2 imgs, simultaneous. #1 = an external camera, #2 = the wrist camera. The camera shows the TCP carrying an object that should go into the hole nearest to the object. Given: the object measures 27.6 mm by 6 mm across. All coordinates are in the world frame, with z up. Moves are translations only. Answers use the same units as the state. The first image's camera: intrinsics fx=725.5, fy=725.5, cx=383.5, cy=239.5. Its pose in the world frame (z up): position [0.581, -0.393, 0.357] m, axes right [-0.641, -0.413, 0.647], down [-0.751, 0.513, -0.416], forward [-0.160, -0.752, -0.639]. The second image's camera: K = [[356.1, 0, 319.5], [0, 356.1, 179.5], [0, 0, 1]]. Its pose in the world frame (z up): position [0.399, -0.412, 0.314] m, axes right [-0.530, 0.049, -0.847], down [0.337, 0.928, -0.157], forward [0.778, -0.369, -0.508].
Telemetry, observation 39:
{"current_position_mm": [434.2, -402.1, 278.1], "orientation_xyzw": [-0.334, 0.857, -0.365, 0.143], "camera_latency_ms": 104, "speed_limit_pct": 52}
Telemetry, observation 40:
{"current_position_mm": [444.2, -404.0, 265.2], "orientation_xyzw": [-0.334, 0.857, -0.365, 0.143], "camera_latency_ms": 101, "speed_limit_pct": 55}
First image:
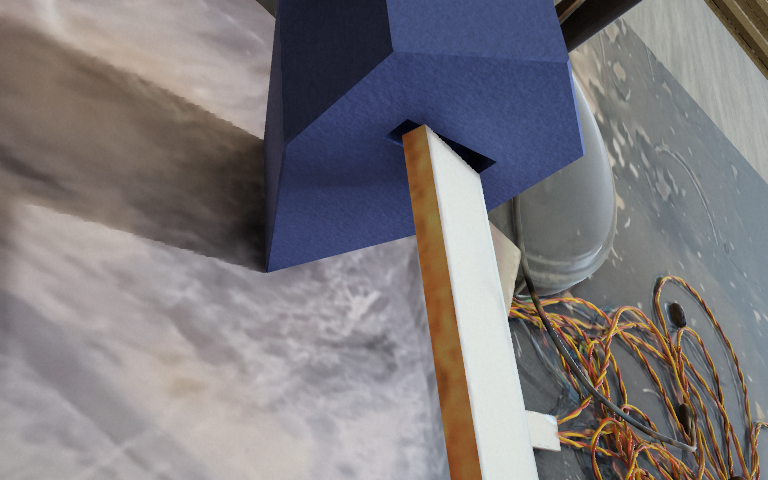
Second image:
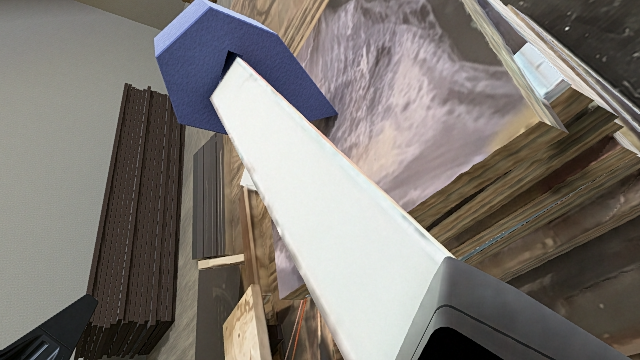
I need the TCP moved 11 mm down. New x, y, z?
[444.2, -404.0, 254.2]
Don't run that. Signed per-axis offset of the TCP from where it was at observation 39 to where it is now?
[10.0, -1.9, -12.9]
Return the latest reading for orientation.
[-0.334, 0.857, -0.365, 0.143]
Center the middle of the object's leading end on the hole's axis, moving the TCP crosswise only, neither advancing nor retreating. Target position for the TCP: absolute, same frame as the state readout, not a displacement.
[444.0, -404.1, 265.1]
